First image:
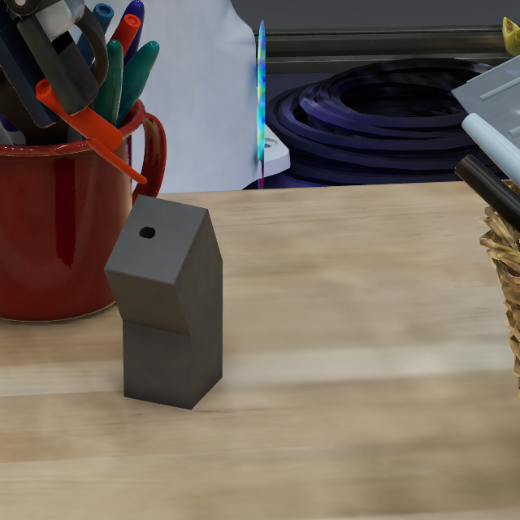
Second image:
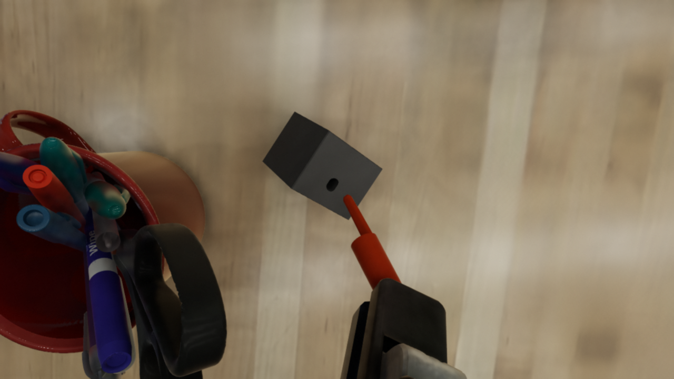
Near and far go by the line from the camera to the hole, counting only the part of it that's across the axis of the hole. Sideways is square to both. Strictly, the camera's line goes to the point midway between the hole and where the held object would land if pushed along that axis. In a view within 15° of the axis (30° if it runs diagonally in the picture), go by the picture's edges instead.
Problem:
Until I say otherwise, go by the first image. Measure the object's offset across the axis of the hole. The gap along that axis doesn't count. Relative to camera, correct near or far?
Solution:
Near

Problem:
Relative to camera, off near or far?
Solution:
Far

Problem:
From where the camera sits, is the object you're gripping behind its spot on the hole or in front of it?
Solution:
Behind

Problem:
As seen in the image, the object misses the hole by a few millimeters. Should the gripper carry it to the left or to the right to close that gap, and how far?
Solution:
To the left, 4.8 mm

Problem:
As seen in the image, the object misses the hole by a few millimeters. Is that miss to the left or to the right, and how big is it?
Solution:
To the right, 4.8 mm

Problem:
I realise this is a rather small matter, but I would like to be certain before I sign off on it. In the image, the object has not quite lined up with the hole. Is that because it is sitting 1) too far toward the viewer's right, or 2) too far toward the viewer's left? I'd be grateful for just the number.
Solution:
1

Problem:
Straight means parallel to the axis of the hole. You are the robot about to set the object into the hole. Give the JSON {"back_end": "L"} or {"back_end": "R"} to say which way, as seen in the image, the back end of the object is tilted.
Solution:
{"back_end": "L"}
